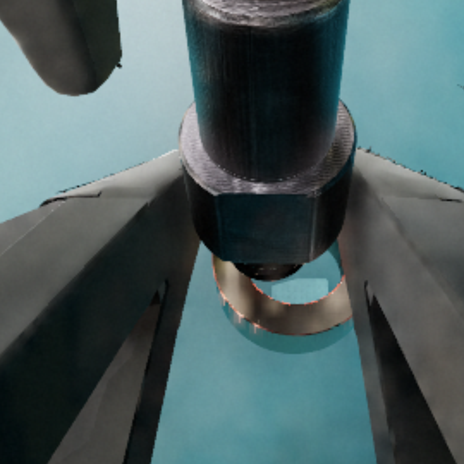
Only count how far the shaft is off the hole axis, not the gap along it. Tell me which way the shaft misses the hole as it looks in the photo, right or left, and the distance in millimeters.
Left, 4.2 millimeters

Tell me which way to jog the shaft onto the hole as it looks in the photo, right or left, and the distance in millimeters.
Right, 4.2 millimeters

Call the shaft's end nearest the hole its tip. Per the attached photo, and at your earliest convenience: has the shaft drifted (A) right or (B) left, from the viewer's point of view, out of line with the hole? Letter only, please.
B

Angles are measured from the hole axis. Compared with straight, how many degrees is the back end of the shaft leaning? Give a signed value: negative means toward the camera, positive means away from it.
+6°
